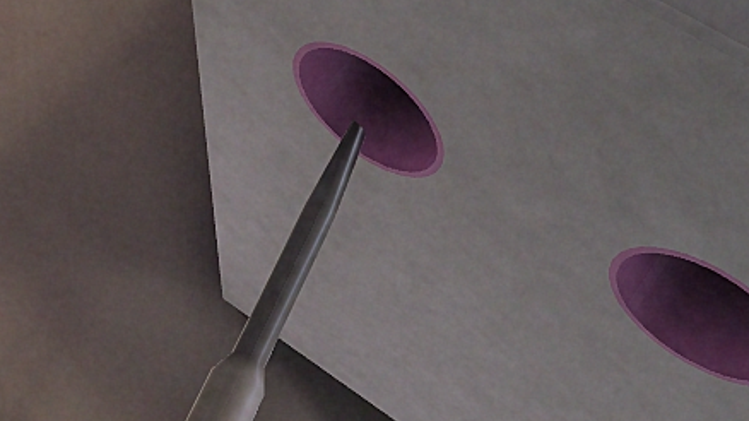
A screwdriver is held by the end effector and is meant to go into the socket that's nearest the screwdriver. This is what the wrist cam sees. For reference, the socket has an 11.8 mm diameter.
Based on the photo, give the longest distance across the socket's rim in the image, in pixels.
168 px
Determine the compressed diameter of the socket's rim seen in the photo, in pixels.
78 px
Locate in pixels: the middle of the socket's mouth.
x=366, y=111
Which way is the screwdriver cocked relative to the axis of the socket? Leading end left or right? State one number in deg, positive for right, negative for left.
-13
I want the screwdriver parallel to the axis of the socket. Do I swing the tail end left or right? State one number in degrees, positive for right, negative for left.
-13
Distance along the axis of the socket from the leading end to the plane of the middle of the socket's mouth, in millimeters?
2 mm
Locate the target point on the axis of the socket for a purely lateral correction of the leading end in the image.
x=348, y=132
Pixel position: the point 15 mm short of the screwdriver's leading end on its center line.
x=268, y=318
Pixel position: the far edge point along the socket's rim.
x=342, y=139
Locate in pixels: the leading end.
x=359, y=127
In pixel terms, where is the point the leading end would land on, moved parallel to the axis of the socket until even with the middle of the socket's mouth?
x=377, y=106
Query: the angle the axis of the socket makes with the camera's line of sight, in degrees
62°
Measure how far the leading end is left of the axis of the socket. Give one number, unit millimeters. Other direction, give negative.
0
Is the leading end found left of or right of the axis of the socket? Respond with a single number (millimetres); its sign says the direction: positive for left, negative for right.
0
